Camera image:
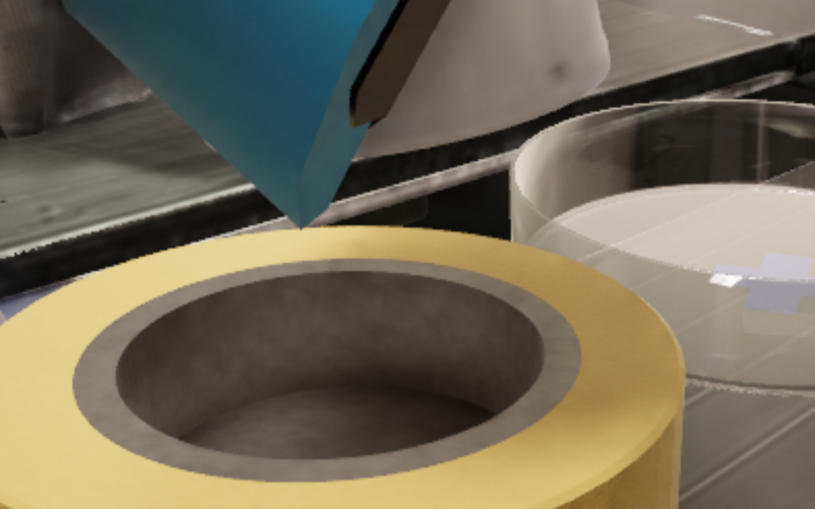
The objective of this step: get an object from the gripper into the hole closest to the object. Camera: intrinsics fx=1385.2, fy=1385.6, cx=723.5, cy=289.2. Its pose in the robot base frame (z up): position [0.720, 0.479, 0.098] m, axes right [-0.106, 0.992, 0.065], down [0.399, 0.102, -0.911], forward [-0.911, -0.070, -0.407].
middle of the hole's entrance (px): [338, 352]
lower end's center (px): [412, 97]
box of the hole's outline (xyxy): [116, 271, 543, 459]
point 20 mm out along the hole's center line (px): [328, 171]
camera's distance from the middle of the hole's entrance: 15.0 cm
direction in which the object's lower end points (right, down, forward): [0.13, 0.91, 0.40]
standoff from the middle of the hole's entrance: 26 mm
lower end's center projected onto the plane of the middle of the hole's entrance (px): [418, 330]
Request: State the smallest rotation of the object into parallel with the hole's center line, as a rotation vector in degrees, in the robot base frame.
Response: [-11, -1, 0]
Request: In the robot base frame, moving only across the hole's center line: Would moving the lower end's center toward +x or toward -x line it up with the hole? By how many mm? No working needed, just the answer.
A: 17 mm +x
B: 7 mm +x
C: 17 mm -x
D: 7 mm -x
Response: B
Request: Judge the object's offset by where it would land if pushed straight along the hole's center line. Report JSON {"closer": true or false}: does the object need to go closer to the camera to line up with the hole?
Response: {"closer": true}
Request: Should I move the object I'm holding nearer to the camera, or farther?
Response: I should move it nearer.
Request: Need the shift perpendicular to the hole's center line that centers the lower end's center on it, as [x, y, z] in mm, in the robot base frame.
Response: [7.1, -6.3, 0.0]
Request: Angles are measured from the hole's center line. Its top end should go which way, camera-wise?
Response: Toward the camera.
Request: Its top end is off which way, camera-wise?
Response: Away from the camera.
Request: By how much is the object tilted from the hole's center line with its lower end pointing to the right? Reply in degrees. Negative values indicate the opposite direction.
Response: 10
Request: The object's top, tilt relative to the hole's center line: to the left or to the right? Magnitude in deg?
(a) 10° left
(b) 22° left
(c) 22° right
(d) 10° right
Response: a
